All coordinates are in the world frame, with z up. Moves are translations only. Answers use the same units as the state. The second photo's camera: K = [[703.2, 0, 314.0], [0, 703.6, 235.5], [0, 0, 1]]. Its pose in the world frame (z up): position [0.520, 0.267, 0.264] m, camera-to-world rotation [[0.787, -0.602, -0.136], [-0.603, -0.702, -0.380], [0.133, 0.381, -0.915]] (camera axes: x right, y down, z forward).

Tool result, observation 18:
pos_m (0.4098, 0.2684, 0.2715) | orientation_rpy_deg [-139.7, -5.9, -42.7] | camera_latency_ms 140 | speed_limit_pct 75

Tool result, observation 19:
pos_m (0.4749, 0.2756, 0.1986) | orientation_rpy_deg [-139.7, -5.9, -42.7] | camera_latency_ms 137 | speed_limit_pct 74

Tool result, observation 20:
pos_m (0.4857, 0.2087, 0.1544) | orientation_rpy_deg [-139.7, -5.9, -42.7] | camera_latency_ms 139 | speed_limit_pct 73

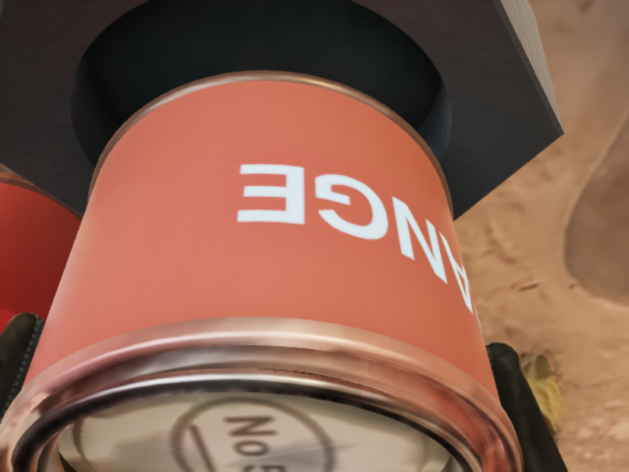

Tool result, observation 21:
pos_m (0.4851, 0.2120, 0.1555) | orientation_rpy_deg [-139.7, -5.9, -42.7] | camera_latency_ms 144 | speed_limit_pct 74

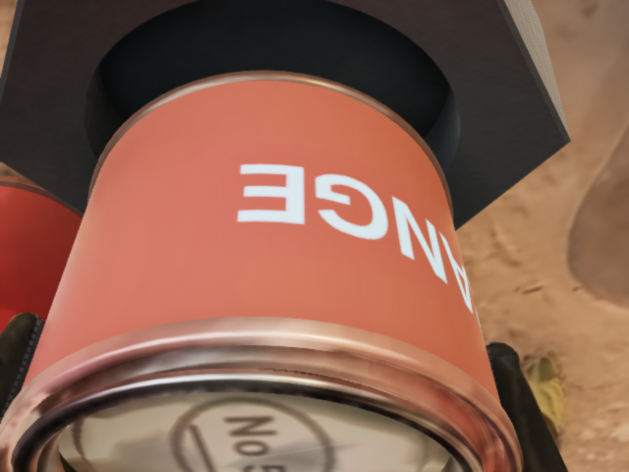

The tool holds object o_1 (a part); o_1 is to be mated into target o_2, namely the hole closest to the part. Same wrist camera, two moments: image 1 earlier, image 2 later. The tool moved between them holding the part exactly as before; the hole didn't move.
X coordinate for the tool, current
0.4851 m
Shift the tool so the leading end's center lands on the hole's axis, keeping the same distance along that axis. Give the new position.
(0.4876, 0.2159, 0.1586)
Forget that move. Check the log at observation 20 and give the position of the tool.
(0.4857, 0.2087, 0.1544)
